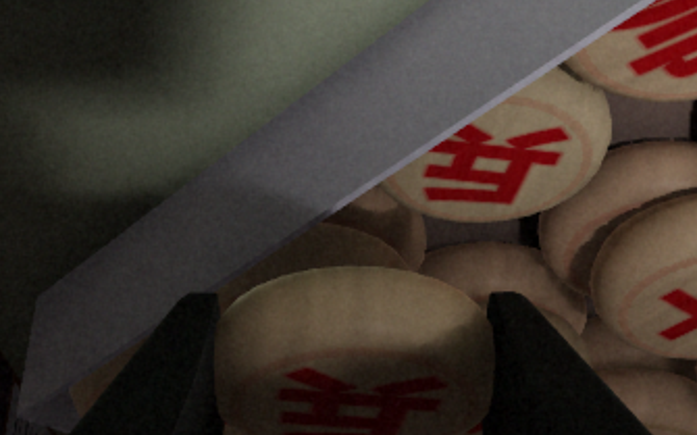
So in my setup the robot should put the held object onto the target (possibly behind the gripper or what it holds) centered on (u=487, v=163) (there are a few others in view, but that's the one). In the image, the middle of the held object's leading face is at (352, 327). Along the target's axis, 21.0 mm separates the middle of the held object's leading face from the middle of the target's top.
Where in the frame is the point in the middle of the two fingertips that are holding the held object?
(352, 344)

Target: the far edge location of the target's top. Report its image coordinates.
(486, 229)

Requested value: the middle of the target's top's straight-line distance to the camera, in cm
13.4 cm

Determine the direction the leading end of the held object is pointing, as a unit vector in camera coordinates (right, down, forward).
[-0.01, -0.75, 0.66]

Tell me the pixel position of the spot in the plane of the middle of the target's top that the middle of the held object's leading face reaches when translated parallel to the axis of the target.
(350, 145)

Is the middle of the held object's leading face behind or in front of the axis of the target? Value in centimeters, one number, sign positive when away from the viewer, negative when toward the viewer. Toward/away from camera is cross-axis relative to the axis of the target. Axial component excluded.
-0.44

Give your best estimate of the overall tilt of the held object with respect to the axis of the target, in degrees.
0 deg
